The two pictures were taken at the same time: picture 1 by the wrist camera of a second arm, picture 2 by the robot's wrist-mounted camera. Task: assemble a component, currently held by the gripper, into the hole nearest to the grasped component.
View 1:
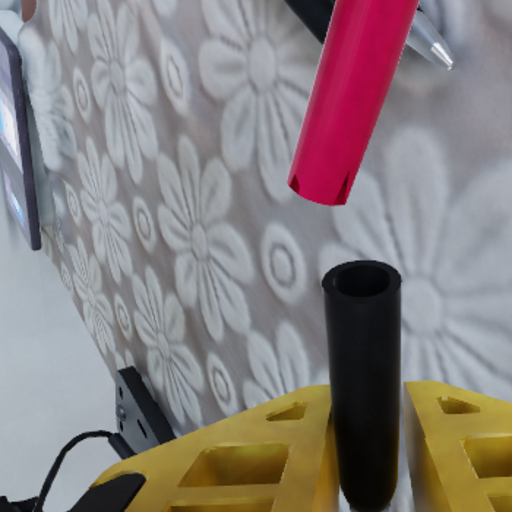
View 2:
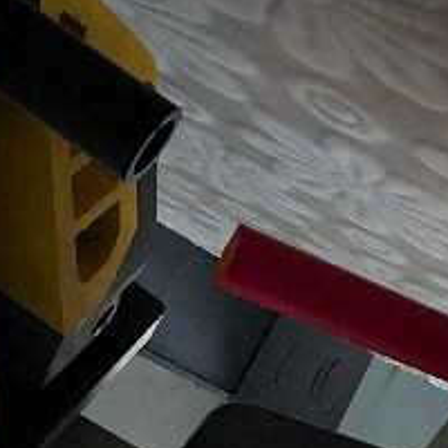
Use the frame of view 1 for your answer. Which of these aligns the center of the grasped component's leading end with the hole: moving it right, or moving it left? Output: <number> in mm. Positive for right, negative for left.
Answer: 4.6
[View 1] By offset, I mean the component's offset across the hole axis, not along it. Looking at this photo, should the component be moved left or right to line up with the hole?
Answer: It should be moved right.
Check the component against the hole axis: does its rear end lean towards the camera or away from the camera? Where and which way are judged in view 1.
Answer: towards
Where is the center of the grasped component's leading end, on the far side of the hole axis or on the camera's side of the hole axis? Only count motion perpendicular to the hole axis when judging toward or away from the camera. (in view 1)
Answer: camera's side
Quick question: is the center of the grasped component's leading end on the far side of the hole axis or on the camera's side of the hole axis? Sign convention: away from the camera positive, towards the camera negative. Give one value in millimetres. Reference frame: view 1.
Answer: -2.6
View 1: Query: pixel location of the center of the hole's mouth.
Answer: (362, 280)
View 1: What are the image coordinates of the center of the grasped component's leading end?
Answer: (319, 188)
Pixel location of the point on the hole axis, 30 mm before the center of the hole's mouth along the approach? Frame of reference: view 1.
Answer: (354, 31)
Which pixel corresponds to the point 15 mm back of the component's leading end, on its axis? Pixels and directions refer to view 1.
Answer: (361, 57)
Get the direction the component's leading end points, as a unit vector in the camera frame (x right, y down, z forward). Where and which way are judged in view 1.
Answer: [-0.30, 0.82, 0.48]
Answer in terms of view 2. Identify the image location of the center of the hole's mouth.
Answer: (154, 147)
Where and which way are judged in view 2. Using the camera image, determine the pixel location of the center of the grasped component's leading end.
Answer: (227, 254)
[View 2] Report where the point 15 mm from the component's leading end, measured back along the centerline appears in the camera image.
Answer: (345, 304)
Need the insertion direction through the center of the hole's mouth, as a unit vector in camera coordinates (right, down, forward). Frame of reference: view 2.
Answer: [-0.81, -0.58, -0.05]
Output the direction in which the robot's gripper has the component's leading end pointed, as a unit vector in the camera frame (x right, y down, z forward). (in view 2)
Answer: [-0.86, -0.40, -0.33]
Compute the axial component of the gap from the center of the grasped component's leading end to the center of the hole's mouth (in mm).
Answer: 13.9
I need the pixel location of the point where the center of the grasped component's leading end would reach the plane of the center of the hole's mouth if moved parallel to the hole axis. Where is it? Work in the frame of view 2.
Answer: (124, 182)
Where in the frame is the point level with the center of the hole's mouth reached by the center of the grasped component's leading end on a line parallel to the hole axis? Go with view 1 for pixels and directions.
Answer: (326, 293)
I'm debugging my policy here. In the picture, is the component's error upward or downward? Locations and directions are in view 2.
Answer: Downward
